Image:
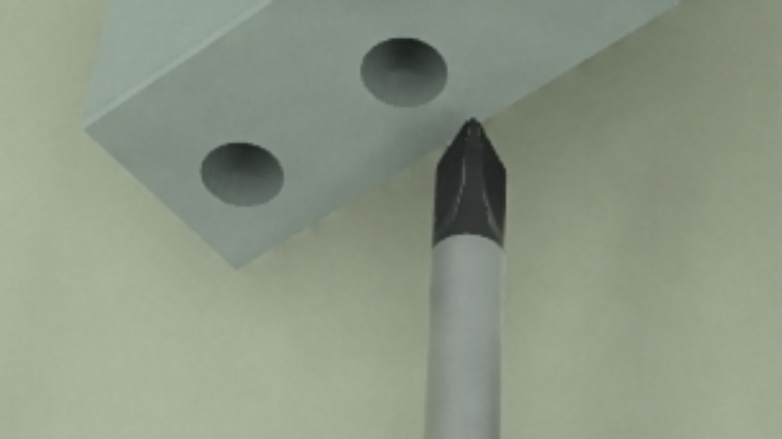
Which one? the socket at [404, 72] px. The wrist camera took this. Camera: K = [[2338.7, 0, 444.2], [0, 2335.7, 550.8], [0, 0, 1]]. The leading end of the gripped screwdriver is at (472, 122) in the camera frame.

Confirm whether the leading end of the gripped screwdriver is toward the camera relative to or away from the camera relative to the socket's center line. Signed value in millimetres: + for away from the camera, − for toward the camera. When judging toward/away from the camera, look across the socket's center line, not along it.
+2.4
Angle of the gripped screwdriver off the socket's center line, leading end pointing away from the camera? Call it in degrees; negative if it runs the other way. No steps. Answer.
-11
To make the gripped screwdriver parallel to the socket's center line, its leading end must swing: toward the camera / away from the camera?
Away
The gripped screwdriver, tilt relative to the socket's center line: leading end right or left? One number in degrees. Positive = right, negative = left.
-1
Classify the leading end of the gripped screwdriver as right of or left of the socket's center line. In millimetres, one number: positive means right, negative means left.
+4.9
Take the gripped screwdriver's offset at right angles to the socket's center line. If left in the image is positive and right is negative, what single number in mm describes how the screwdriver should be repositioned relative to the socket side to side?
+4.9 mm
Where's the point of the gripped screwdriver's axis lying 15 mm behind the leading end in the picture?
(465, 297)
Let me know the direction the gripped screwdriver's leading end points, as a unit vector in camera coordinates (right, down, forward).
[0.04, -0.86, 0.52]
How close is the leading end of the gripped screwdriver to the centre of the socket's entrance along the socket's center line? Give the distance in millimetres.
1.8 mm
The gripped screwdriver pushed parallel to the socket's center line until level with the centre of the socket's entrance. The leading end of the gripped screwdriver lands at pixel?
(473, 106)
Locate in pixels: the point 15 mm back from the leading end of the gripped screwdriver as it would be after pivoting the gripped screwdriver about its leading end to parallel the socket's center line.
(464, 266)
